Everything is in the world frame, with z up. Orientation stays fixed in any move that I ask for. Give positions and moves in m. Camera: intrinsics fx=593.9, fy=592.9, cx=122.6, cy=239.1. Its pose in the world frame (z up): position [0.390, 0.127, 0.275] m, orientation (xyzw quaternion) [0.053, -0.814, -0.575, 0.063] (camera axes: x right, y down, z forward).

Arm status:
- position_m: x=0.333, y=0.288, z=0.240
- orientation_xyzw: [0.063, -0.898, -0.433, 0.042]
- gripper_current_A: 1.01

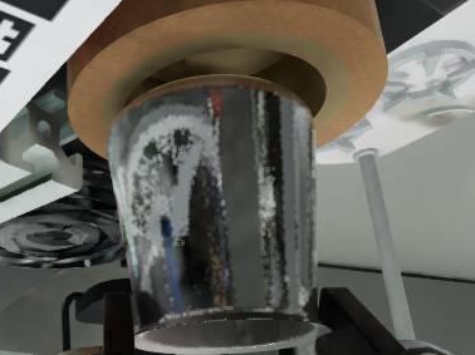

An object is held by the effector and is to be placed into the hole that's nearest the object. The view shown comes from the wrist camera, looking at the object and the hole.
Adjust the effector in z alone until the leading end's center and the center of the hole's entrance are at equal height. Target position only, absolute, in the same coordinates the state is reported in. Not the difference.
x=0.333, y=0.288, z=0.233
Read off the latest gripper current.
1.01 A
